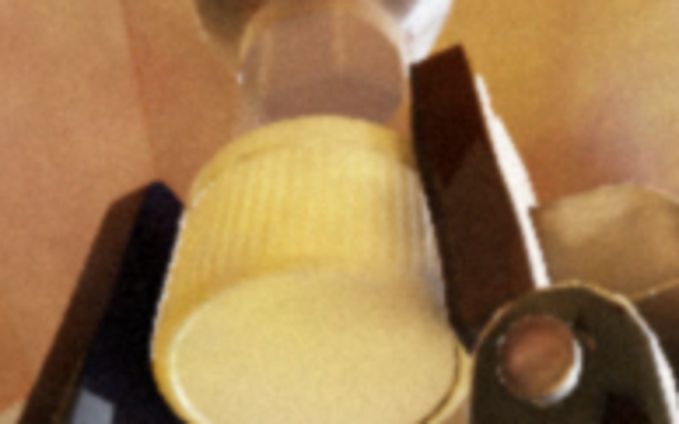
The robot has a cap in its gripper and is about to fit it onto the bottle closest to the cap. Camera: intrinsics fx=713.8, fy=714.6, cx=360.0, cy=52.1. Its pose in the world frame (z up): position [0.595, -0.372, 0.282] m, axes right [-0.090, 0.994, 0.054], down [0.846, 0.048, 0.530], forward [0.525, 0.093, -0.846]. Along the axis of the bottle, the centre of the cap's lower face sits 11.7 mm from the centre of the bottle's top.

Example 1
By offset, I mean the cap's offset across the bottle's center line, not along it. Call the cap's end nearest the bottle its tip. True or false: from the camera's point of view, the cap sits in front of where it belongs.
False
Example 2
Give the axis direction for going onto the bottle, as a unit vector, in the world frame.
[0.00, 0.00, -1.00]
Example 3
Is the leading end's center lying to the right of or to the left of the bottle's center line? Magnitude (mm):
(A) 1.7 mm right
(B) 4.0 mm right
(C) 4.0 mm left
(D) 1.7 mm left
D
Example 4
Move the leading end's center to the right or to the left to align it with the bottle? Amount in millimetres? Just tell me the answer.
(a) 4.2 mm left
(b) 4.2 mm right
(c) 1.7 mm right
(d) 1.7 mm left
c
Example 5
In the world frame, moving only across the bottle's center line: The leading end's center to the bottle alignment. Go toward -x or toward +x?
-x
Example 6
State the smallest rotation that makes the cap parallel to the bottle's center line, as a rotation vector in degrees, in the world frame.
[-1, 1, 0]
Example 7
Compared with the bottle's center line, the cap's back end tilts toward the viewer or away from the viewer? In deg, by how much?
toward, 1°
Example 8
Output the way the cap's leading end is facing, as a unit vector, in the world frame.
[0.02, 0.02, -1.00]
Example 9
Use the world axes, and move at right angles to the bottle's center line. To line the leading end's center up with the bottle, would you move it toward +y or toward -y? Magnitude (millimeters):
+y, 1.5 mm
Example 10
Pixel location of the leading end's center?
(323, 227)
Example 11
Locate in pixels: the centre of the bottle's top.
(334, 152)
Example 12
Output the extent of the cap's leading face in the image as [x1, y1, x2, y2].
[185, 115, 459, 319]
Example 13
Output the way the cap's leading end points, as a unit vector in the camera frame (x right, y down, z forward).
[-0.04, -0.51, 0.86]
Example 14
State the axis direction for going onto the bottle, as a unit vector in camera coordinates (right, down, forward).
[-0.05, -0.53, 0.85]
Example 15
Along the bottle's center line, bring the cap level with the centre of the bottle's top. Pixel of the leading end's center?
(322, 163)
